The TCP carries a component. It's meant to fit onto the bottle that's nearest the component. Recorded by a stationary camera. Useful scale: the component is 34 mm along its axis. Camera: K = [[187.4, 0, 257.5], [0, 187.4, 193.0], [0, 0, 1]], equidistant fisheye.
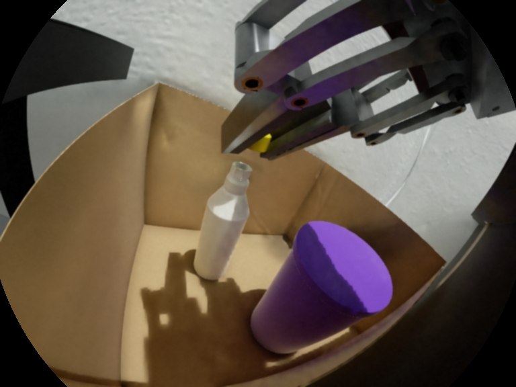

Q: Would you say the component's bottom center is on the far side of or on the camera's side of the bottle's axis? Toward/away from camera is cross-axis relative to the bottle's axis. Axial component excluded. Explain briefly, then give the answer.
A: Bottom at [252, 146], bottle at [242, 166]
Gap along the axis ≈ 17.5 mm
Pushed straight on, it lands at [244, 169]
Its miss has a component of 2.0 px towards the camera
Scale that way ≈ 0.5 px/mm
Offset = 2.0 / 0.5 = 4.0 mm
=> Camera's side
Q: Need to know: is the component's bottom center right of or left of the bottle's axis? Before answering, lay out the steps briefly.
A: Bottom at [252, 146], bottle at [242, 166]
Gap along the axis ≈ 17.5 mm
Pushed straight on, it lands at [244, 169]
Its miss has a component of 2.3 px right
Scale that way ≈ 1.39 px/mm
Offset = 2.3 / 1.39 = 1.7 mm
=> Right
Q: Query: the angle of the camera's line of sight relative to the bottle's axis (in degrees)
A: 69°
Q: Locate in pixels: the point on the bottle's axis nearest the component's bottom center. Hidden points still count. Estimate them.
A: [250, 144]
